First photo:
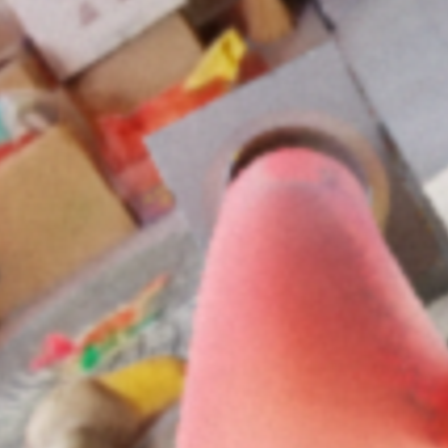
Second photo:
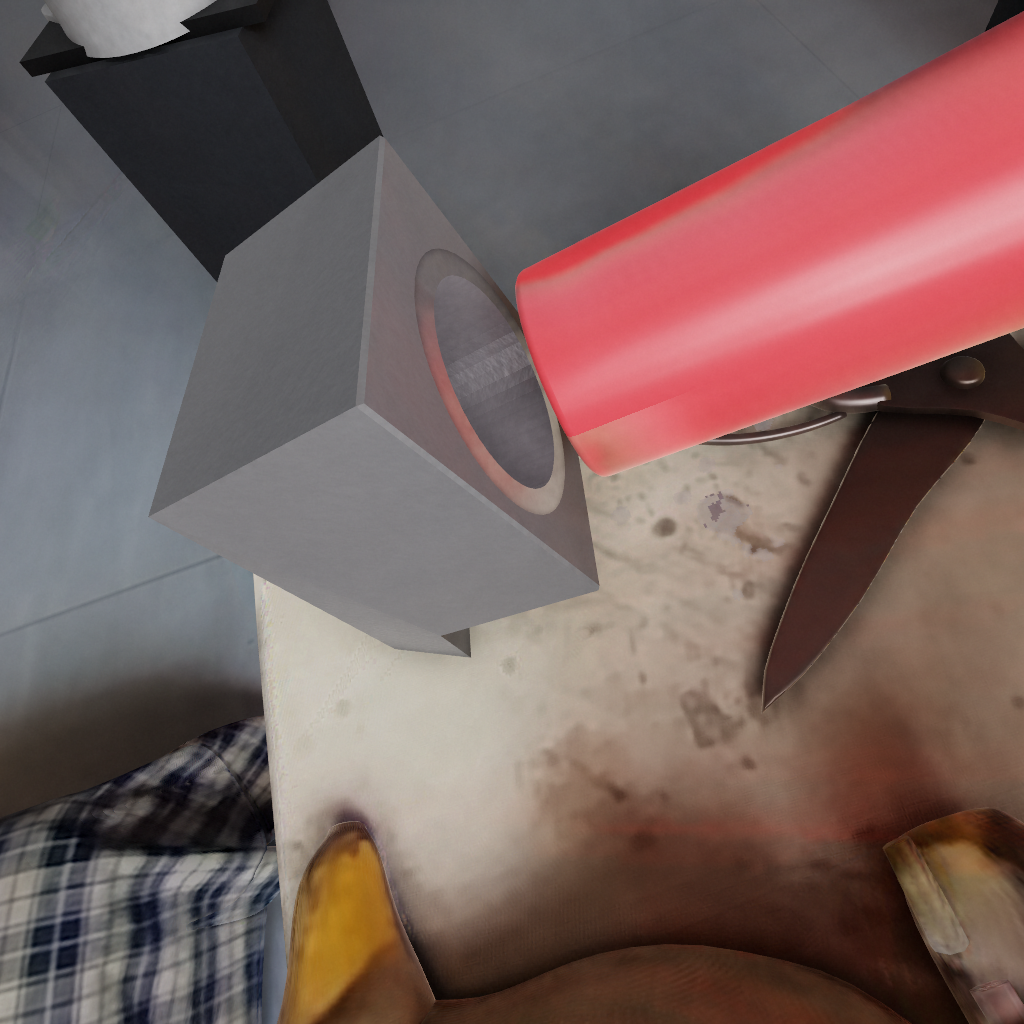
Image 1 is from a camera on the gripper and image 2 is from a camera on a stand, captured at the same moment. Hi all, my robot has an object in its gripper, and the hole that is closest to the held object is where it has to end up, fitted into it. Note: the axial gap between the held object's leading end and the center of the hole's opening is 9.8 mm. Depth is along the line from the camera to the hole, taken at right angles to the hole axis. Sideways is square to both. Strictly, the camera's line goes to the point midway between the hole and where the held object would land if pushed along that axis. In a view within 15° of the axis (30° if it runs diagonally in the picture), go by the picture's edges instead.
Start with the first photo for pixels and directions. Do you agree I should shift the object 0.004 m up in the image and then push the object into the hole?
No. Swing the object's tail end 4° left, pivoting on its leading end. Then make that move, and guide it straight in.

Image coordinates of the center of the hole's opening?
x=294, y=201

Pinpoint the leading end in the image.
x=295, y=222

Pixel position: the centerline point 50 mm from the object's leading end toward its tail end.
x=303, y=268

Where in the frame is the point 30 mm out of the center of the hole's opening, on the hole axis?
x=290, y=218

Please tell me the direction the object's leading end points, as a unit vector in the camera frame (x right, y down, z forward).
[-0.14, -0.10, 0.99]

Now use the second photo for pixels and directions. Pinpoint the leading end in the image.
x=563, y=378

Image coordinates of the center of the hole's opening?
x=502, y=382

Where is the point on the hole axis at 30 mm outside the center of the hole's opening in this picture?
x=668, y=301

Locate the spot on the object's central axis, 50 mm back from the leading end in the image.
x=885, y=232

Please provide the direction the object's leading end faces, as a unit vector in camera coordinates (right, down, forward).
[-0.88, 0.33, 0.34]

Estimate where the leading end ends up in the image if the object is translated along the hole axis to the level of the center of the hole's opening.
x=514, y=400

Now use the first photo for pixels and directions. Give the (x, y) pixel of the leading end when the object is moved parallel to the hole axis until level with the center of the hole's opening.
x=296, y=216

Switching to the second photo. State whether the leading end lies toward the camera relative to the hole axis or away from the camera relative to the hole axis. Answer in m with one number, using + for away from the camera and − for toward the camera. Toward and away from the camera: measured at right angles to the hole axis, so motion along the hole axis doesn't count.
0.002

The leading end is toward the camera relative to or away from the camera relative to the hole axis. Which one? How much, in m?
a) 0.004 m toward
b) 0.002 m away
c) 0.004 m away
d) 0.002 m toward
b
